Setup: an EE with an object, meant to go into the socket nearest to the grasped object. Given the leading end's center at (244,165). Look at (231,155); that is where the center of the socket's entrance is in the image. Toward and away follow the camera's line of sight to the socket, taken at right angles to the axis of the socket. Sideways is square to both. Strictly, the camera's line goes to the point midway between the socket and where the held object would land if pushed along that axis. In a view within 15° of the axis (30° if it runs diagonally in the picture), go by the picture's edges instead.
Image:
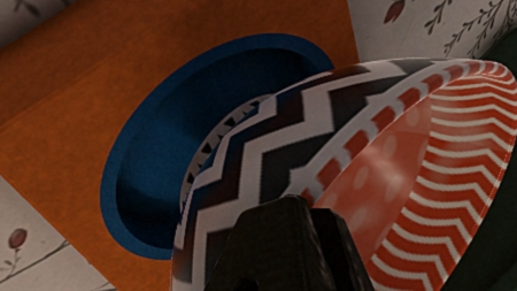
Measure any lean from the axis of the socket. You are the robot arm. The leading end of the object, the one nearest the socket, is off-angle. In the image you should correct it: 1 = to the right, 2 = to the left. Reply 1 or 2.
1
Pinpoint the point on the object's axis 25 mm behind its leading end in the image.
(305,213)
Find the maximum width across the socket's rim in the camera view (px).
250
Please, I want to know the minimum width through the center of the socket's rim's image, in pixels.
154
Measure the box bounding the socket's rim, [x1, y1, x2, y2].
[116, 48, 329, 248]
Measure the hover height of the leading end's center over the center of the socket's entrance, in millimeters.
6.7
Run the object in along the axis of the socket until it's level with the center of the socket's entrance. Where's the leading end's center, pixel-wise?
(232,152)
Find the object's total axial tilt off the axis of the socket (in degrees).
9.5
